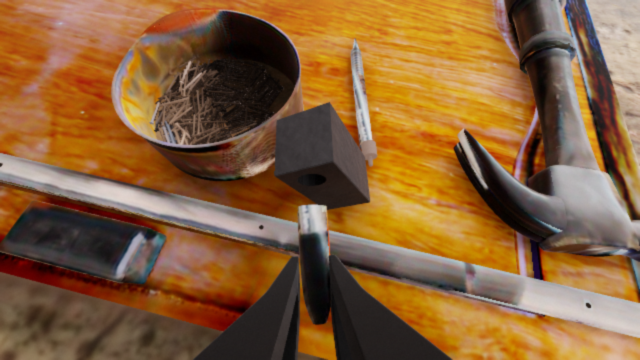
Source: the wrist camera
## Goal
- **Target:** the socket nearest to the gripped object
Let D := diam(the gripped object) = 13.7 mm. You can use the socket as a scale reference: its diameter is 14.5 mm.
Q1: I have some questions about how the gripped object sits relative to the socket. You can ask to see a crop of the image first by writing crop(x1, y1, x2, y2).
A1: crop(180, 110, 410, 340)
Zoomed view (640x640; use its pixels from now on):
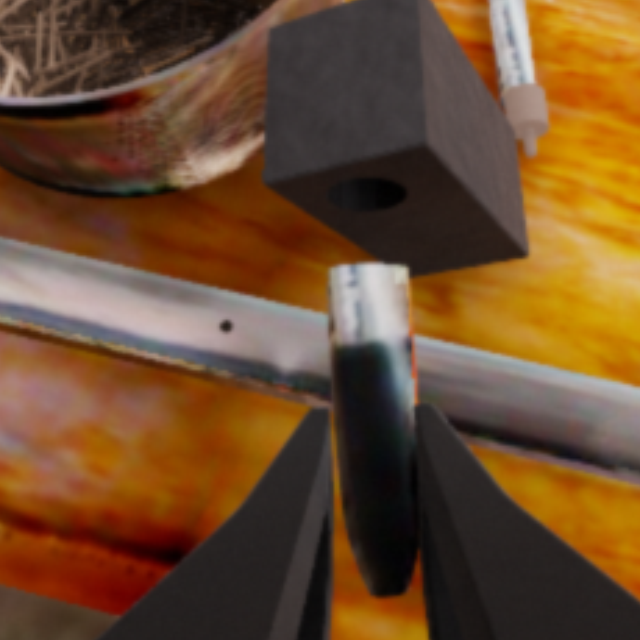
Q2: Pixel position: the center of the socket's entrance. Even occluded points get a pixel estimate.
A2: (366, 195)
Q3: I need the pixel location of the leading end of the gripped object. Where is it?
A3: (367, 268)
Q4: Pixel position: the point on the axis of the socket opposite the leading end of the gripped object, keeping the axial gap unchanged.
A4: (368, 272)
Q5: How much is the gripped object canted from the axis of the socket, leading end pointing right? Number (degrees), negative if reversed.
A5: -1
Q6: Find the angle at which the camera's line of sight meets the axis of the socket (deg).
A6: 66
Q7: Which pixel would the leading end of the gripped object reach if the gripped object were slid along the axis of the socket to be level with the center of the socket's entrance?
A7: (365, 189)
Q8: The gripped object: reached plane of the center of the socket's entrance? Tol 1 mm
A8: no
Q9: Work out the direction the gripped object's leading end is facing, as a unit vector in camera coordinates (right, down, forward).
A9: [-0.05, -0.97, 0.24]
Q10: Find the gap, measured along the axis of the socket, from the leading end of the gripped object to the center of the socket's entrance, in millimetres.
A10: 14
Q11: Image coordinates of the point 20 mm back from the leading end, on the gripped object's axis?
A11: (373, 394)
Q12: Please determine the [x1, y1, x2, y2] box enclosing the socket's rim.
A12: [326, 177, 407, 211]
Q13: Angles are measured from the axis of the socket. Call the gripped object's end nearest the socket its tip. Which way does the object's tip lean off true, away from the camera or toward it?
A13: Toward
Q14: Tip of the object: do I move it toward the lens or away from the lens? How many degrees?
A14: Away from the lens, 10°
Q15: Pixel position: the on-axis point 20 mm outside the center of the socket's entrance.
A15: (369, 306)
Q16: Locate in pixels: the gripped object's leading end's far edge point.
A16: (367, 273)
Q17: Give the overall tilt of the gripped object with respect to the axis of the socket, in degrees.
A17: 11
